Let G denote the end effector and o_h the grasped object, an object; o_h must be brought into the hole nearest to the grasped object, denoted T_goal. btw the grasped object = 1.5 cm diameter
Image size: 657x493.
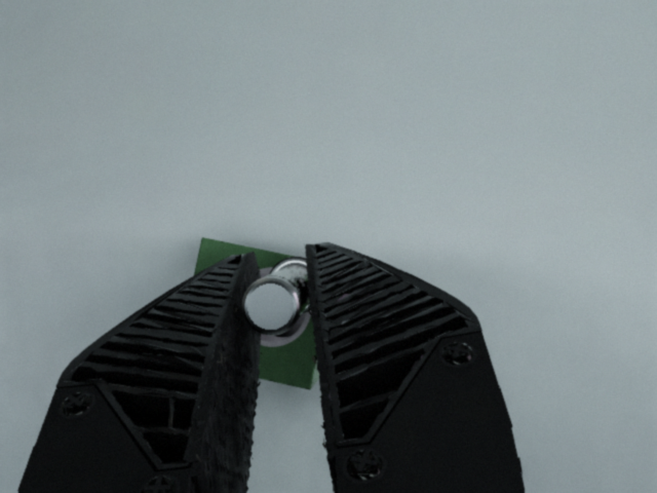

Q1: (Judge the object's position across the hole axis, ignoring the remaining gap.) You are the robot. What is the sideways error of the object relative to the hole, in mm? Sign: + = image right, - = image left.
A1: +6.7 mm

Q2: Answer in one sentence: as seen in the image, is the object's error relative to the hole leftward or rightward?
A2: Its error is rightward.

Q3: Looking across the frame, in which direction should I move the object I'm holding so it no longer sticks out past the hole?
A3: To the left.

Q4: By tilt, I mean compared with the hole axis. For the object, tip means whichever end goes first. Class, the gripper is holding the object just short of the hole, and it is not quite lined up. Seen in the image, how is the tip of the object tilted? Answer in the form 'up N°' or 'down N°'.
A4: up 4°

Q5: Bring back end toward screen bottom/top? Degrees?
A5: Toward screen top, 4°

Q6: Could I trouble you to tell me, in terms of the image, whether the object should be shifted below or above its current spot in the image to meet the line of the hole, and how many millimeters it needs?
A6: Below, 5.8 mm

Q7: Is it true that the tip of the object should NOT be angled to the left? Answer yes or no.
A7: yes

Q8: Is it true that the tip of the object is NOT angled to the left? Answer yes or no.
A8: no

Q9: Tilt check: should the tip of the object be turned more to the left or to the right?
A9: right
